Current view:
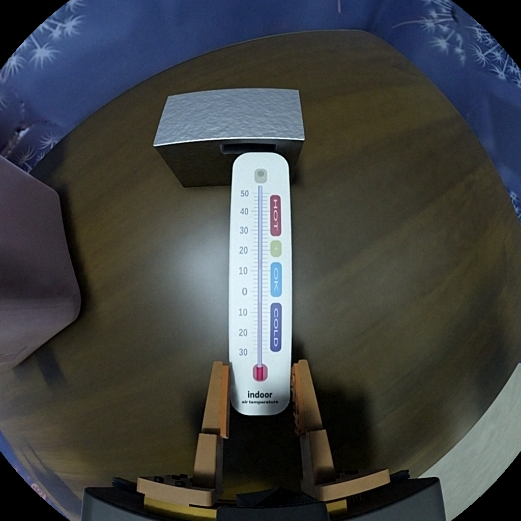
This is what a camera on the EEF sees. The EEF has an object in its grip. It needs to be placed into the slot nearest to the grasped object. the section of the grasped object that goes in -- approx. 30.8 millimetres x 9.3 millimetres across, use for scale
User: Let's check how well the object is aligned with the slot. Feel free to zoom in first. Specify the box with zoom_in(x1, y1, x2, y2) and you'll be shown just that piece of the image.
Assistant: zoom_in(120, 90, 430, 400)
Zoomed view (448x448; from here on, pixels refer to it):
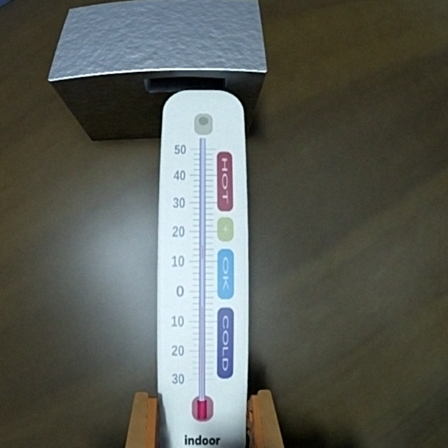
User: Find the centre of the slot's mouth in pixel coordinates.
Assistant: x=185, y=84
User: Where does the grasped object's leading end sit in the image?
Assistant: x=203, y=95
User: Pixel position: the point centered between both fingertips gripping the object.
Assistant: x=202, y=403
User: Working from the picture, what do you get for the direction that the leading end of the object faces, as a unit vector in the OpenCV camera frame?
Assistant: [0.00, -0.99, 0.12]
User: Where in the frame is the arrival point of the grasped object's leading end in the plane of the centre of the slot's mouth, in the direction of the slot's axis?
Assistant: x=203, y=89
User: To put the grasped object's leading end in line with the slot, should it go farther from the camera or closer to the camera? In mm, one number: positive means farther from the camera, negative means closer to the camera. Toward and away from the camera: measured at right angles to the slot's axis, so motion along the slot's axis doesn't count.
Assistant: -4
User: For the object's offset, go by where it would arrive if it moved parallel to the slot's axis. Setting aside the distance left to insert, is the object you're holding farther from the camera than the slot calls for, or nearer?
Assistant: Farther
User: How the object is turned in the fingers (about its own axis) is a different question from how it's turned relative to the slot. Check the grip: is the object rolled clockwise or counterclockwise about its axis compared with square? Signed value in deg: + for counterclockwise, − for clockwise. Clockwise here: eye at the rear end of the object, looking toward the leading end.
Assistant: +1
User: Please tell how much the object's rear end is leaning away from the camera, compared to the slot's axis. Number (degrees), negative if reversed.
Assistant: 0
